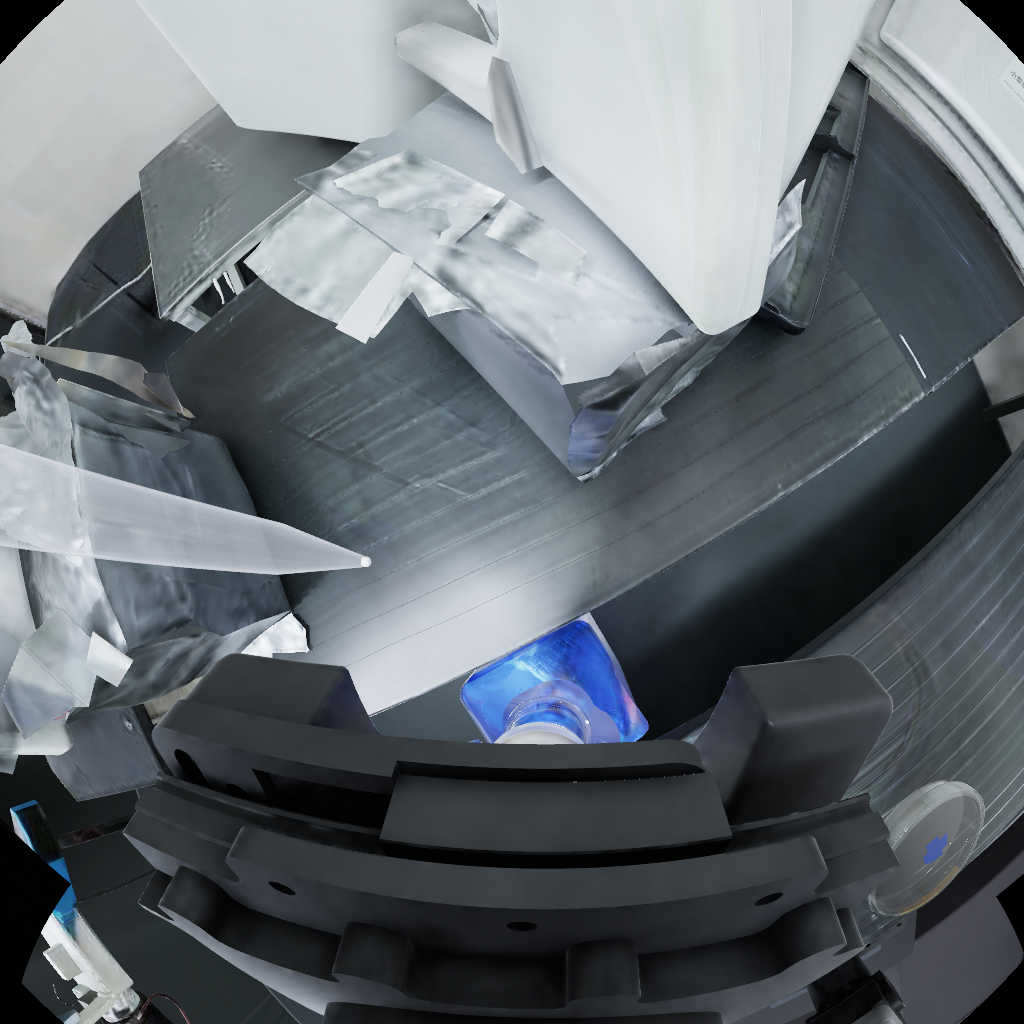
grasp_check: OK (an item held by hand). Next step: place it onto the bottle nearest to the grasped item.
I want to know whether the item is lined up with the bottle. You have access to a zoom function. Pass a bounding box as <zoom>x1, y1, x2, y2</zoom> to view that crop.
<zoom>480, 680, 650, 850</zoom>
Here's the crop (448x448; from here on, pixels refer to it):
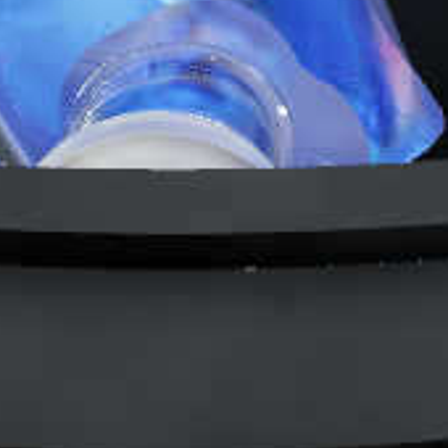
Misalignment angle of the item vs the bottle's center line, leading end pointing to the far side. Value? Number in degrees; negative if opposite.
17
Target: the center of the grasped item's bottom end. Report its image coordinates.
[154, 251]
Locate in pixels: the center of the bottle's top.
[162, 207]
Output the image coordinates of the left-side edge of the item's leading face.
[8, 228]
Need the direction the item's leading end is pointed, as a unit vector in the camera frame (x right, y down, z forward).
[0.05, 0.36, 0.93]
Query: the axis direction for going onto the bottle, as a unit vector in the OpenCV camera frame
[0.12, 0.08, 0.99]
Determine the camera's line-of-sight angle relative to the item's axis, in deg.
11°
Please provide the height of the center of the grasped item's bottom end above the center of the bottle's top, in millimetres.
14.3 mm
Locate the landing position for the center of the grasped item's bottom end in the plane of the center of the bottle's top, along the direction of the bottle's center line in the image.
[161, 208]
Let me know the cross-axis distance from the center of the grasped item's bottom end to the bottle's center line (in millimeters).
0.3 mm
